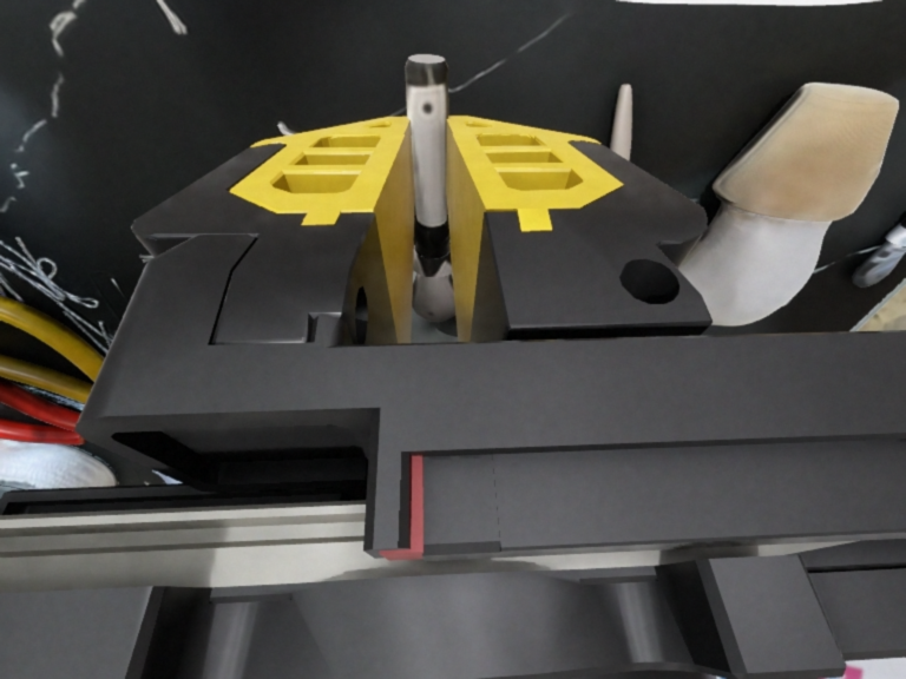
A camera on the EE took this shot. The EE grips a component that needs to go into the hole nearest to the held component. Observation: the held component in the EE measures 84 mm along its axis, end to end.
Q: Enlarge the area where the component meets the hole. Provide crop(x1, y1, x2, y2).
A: crop(300, 170, 500, 370)
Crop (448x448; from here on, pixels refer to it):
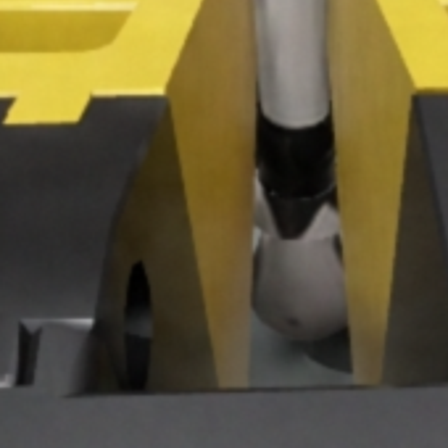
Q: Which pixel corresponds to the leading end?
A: [304, 332]
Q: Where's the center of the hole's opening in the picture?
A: [360, 350]
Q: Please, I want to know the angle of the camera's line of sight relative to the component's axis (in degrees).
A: 37
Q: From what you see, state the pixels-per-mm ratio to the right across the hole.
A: 6.2
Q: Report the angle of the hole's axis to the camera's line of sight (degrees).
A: 37
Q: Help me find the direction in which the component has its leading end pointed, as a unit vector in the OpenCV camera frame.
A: [-0.02, 0.56, 0.83]
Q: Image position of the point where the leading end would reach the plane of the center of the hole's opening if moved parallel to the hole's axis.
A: [304, 341]
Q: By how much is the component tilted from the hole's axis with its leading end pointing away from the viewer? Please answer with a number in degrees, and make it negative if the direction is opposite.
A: 1
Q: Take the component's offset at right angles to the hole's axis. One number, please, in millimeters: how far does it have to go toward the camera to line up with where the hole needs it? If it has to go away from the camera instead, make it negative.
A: +2 mm
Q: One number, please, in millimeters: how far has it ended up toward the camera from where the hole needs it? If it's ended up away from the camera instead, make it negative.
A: -2 mm
